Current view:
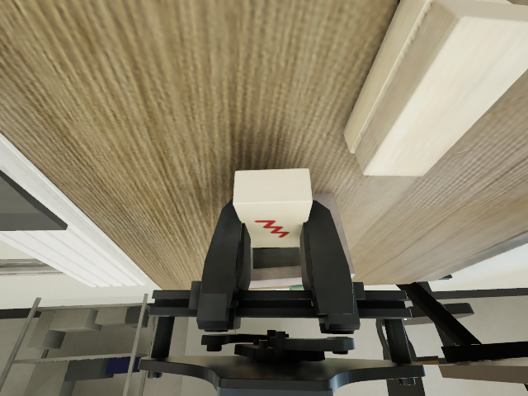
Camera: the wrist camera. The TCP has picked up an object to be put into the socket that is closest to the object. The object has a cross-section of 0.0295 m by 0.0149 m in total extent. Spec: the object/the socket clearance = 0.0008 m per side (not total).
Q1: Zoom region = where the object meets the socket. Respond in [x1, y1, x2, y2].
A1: [200, 120, 370, 290]
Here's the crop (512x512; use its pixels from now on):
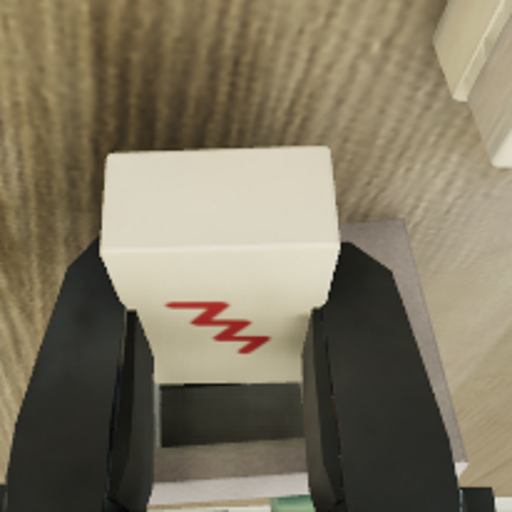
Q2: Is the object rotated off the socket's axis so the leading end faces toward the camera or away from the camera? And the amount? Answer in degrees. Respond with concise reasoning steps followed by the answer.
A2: Leading end at (229, 347)
50 mm back along its center line: (222, 233)
If it were straight, that would be at (219, 195)
The difference has a component of 36.7 px toward the camera
At about 5.82 px/mm, that's 36.7 / 5.82 = 6.3 mm
Its tail end leans asin(6.3 / 50) = 7° that way, so its leading end points away from the camera
Answer: away, 7°
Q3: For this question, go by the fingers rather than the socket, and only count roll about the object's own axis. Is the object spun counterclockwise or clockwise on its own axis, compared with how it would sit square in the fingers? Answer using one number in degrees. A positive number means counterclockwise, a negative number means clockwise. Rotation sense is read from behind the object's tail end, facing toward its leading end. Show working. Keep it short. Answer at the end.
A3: Across its leading end, its midline runs from (155, 348) to (304, 345)
Square in the fingers, that would run from (155, 348) to (304, 346)
So it's rolled about 1° counterclockwise
Answer: 1
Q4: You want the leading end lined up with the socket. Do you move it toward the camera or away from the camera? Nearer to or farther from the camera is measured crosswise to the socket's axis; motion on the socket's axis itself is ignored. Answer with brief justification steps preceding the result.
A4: Leading end at (229, 347), socket at (231, 403)
Gap along the axis ≈ 10.2 mm
Pushed straight in, it lands at (230, 367)
Its miss has a component of 35.0 px away from the camera
Scale that way ≈ 4.55 px/mm
Offset = 35.0 / 4.55 = 7.7 mm
Answer: toward
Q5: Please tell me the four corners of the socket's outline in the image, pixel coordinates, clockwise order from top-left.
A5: (154, 371), (301, 360), (313, 437), (156, 448)
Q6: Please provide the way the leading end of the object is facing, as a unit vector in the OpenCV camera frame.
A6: [0.06, 0.45, 0.89]
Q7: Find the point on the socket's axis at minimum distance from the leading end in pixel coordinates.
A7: (229, 383)
